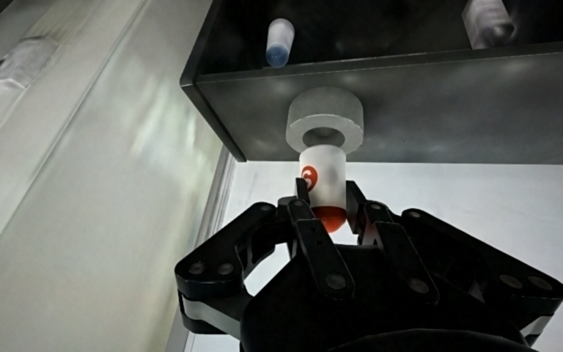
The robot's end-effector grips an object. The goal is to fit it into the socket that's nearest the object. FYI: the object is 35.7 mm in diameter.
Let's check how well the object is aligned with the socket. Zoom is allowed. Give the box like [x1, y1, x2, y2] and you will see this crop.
[180, 60, 390, 270]
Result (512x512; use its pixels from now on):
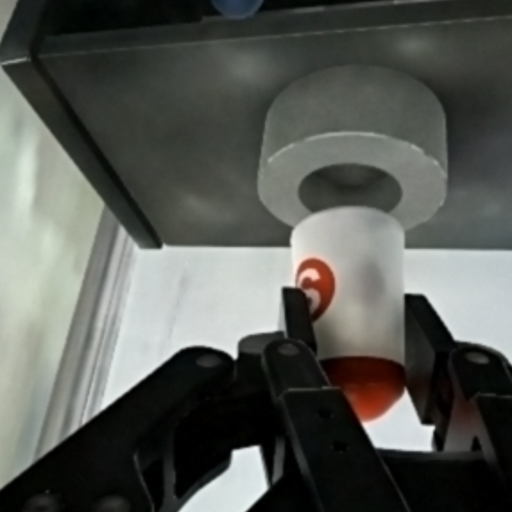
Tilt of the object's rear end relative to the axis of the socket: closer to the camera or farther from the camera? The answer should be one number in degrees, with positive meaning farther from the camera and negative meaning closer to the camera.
0
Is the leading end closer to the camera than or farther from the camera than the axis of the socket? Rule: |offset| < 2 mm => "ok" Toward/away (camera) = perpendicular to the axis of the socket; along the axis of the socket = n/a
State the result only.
closer
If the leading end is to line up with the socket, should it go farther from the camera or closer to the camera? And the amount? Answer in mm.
10.5 mm farther
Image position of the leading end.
(346, 233)
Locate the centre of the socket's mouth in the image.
(349, 194)
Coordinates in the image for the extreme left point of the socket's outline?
(297, 193)
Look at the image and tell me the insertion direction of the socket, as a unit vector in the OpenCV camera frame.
[0.12, -0.90, 0.41]
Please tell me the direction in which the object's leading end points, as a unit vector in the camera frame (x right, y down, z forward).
[0.03, -0.90, 0.43]
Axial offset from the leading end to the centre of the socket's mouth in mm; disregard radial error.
22.0 mm
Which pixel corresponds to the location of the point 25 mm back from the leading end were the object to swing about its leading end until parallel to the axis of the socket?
(342, 305)
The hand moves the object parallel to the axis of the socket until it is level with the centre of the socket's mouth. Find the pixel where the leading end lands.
(349, 177)
